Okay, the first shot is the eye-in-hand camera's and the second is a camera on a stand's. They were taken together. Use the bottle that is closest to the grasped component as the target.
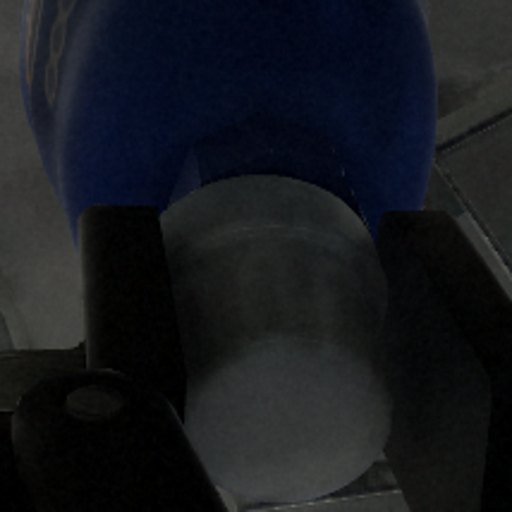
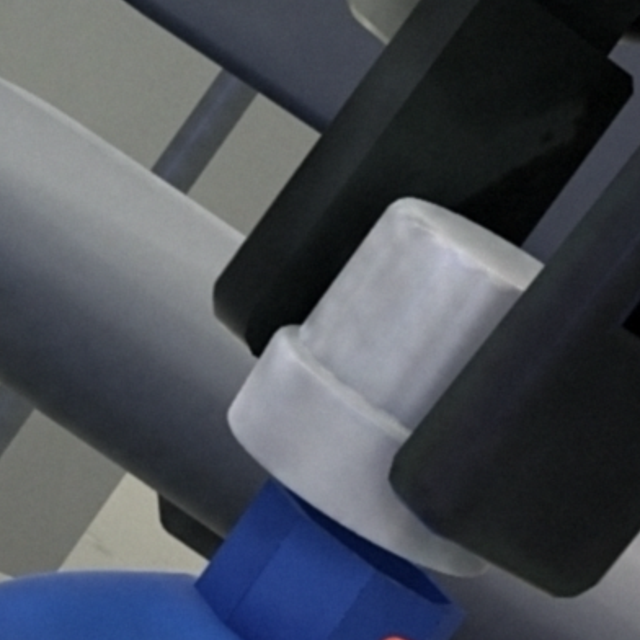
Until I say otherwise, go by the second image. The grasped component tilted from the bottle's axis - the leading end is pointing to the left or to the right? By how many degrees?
3.4° right
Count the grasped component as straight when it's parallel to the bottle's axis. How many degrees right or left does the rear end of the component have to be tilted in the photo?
3.4° right.
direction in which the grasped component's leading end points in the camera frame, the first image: [0.04, -0.45, 0.89]
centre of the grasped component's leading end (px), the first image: (253, 278)
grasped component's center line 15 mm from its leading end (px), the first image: (273, 367)
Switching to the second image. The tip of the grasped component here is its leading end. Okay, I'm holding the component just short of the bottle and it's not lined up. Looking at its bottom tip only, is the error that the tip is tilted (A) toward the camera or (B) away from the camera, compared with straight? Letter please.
B
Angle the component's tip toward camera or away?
toward
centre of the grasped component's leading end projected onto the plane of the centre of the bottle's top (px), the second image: (334, 521)
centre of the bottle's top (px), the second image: (368, 544)
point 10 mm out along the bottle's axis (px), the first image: (284, 285)
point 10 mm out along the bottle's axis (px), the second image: (437, 446)
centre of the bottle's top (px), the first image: (272, 242)
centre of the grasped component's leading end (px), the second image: (353, 493)
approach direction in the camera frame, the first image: [0.08, -0.33, 0.94]
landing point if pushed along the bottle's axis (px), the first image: (250, 266)
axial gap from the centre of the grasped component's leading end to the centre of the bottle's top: 2.9 mm
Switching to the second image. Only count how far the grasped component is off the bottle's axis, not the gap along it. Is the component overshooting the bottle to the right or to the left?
left
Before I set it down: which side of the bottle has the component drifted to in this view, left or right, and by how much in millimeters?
Left, 3.4 millimeters
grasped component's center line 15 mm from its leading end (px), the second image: (446, 342)
